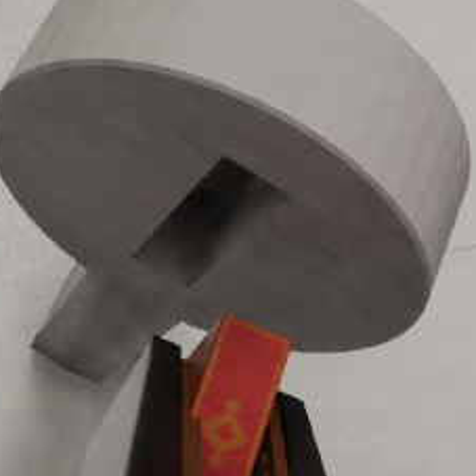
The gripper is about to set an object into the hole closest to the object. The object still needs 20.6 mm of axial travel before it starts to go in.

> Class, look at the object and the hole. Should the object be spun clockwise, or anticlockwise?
clockwise
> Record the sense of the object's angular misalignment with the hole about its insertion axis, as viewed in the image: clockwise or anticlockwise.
anticlockwise
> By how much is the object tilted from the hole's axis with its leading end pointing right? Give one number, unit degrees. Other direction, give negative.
-5
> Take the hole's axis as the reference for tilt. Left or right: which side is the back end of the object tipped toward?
Right
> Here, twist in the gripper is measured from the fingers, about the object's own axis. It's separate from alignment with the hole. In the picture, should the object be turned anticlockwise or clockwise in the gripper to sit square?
clockwise
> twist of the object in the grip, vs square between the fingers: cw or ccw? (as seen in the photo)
ccw
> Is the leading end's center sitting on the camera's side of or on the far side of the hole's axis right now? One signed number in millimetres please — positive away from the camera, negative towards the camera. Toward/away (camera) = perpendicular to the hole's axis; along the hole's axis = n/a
0.6
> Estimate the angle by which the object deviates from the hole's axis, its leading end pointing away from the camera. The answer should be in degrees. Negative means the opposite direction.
-3
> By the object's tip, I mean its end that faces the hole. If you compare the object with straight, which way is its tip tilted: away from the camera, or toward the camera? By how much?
Toward the camera, 3 degrees
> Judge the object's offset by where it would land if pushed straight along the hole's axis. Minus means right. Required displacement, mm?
11.3 mm
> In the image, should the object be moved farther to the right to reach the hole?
No
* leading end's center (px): (219, 368)
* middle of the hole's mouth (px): (203, 229)
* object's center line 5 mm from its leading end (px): (209, 397)
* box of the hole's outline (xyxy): [130, 155, 291, 289]
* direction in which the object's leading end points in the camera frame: [0.27, -0.86, 0.43]
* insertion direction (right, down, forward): [0.33, -0.81, 0.48]
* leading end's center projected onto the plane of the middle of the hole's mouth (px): (266, 260)
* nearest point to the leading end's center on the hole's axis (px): (152, 336)
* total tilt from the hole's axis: 5°
